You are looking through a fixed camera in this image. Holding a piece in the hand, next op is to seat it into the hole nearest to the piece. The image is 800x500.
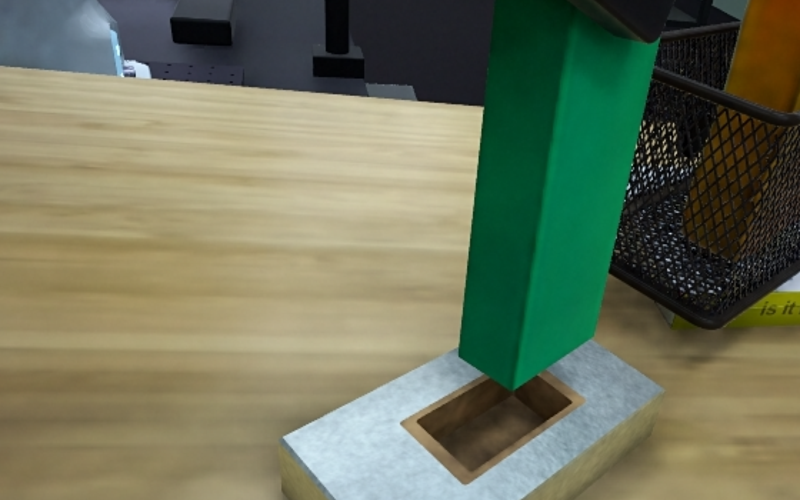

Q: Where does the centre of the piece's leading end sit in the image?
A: [528, 346]
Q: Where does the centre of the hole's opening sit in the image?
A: [497, 411]
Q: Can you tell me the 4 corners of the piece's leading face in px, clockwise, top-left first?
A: [456, 357], [542, 308], [594, 337], [511, 393]
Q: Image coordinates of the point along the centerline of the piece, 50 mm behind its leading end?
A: [567, 119]
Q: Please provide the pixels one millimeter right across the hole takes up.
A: 4.7
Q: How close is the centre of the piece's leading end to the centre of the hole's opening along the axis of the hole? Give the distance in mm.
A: 13.1 mm
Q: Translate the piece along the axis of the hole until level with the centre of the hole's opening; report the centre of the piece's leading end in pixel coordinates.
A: [520, 391]
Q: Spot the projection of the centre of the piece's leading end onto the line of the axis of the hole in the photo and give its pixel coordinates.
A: [505, 365]
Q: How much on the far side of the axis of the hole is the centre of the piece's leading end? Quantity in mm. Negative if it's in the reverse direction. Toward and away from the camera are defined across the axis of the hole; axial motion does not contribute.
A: 7.3
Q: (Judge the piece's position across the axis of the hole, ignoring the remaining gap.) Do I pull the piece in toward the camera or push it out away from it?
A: Pull it in toward the camera, 7.3 mm.
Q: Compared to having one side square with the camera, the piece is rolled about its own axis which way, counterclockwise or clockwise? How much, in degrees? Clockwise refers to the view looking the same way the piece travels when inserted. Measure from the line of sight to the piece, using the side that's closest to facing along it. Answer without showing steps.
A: clockwise, 34°
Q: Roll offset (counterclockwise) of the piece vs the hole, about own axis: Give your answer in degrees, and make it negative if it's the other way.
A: 4
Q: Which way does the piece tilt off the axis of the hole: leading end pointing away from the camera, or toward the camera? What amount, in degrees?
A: toward, 4°
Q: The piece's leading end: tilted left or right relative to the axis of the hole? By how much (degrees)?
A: right, 1°
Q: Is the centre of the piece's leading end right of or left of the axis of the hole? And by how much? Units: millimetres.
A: right, 4.2 mm
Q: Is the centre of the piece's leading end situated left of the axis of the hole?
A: no
